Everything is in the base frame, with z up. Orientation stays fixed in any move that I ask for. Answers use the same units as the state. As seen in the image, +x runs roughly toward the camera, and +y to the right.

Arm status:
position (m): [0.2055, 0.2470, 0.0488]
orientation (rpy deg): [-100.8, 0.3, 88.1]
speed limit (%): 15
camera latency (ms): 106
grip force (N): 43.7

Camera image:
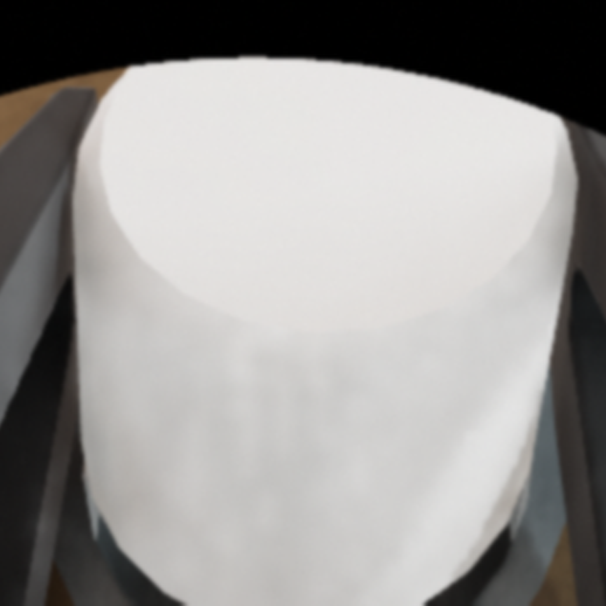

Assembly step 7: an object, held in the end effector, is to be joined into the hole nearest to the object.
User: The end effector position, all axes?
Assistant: [0.2055, 0.2470, 0.0488]
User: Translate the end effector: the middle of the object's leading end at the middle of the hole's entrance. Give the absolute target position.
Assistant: [0.2052, 0.2472, 0.0438]
